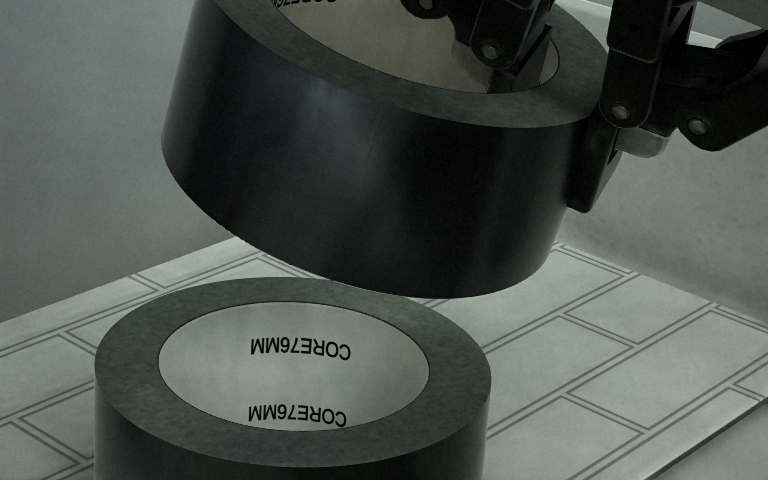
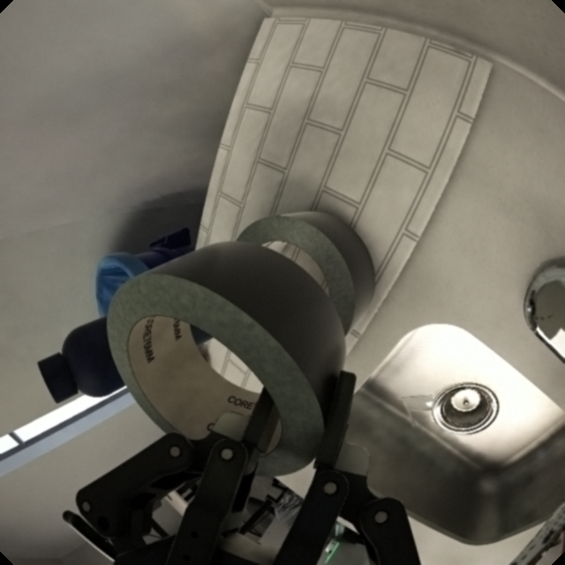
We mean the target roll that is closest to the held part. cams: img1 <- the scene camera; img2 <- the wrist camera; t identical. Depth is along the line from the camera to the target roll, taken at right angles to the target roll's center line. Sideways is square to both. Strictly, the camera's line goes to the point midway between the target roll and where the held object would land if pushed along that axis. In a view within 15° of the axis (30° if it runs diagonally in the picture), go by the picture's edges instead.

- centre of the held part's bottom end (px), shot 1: [360, 180]
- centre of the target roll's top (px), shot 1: [294, 361]
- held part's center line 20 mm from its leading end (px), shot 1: [381, 116]
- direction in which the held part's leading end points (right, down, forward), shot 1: [-0.28, 0.83, 0.49]
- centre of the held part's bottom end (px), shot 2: [246, 340]
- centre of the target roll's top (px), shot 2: [281, 293]
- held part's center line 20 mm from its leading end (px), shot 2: [228, 361]
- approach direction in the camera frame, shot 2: [0.56, -0.27, 0.78]
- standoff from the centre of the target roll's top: 60.9 mm
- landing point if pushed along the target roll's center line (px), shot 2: [302, 303]
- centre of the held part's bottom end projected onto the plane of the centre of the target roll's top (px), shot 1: [347, 380]
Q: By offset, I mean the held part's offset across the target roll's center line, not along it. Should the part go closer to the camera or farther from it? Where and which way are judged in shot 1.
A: Farther
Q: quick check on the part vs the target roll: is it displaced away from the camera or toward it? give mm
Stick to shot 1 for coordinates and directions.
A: toward the camera, 9.6 mm
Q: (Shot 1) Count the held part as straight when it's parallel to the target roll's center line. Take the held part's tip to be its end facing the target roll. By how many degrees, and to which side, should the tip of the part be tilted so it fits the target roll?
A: 12° to the right
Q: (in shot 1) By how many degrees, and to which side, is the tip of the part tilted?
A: 12° to the left
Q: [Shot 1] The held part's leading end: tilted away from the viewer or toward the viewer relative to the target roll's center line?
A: away
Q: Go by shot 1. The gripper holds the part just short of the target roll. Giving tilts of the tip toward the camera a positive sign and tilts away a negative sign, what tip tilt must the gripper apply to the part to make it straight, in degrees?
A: +7°
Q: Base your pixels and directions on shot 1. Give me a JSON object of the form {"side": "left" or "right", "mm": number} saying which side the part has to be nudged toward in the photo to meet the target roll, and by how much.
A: {"side": "left", "mm": 15.5}
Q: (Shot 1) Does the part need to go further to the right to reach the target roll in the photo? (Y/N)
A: N
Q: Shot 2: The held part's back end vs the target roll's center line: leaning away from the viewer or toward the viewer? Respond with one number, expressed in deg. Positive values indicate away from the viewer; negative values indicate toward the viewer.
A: -10
